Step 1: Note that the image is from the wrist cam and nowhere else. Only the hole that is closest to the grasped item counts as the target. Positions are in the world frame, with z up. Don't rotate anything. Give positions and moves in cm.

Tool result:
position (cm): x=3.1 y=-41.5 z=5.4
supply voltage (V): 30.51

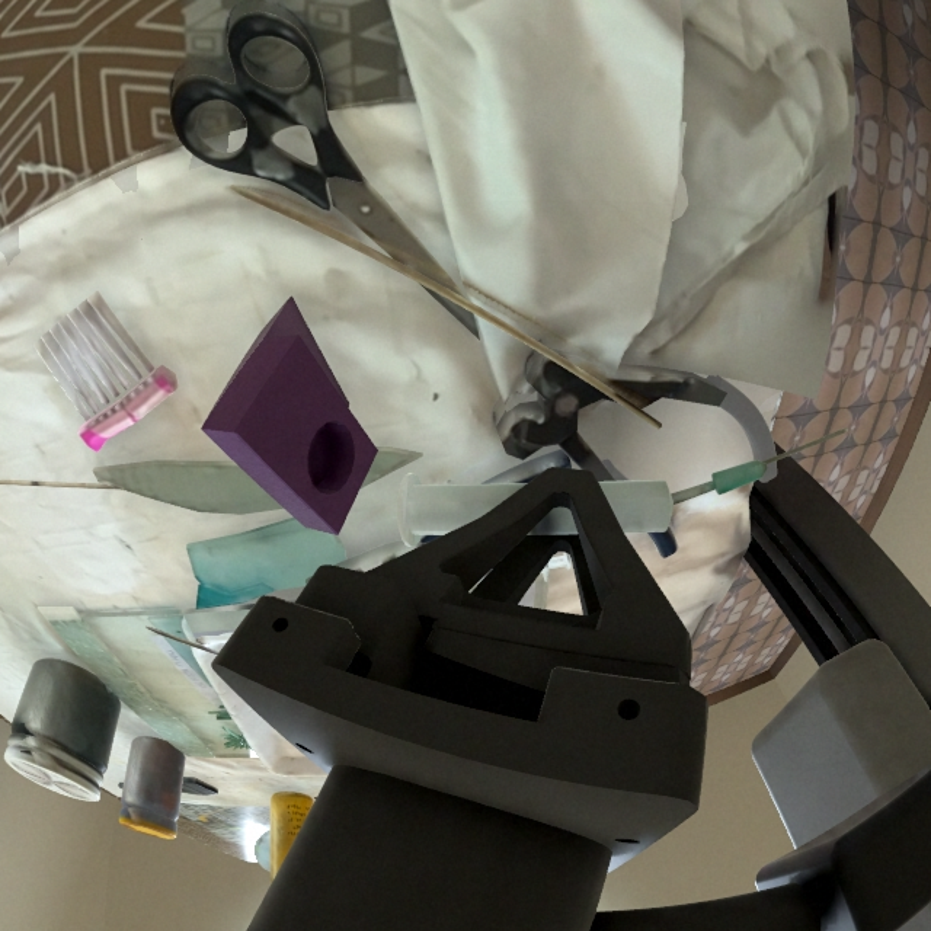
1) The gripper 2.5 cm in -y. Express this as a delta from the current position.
x=0.0 y=-2.5 z=0.0
